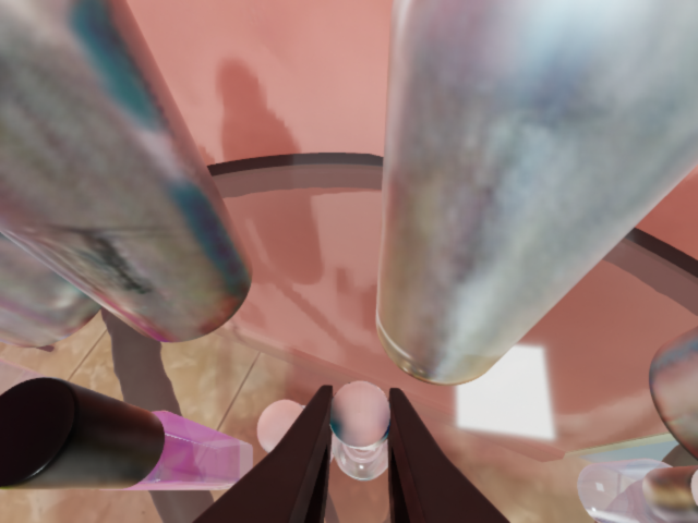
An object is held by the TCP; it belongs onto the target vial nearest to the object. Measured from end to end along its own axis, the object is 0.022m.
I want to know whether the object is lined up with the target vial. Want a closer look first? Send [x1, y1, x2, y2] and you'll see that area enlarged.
[290, 370, 410, 490]
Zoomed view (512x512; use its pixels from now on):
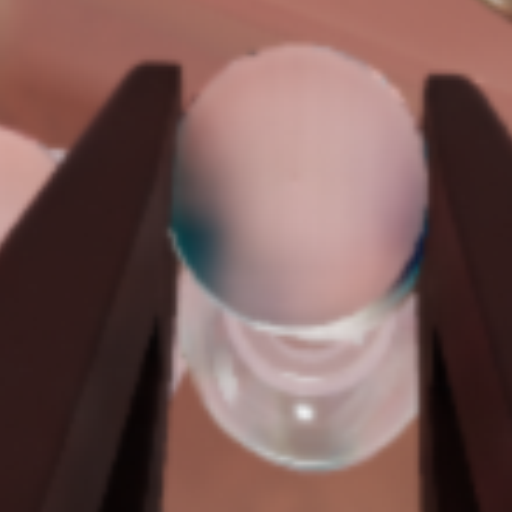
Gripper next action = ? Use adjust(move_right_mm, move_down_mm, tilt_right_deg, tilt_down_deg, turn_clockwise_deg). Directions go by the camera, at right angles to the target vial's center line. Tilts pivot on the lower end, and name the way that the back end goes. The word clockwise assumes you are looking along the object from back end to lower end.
adjust(-1.1, 4.0, 4, -3, 0)
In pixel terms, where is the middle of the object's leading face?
[322, 215]
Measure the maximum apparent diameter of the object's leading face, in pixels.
244 px
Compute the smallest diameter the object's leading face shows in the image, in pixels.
224 px
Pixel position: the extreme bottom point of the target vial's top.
[310, 380]
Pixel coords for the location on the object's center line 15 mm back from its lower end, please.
[304, 194]
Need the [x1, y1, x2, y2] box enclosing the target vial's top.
[230, 205, 389, 380]
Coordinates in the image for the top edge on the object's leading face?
[319, 97]
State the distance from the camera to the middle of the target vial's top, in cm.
13.9 cm
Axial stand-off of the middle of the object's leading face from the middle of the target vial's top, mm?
Hard to tell when looking along the axis: probably 0 to 13 mm. A look from the side would settle it.
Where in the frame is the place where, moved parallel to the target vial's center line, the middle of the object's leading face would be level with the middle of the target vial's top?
[322, 235]
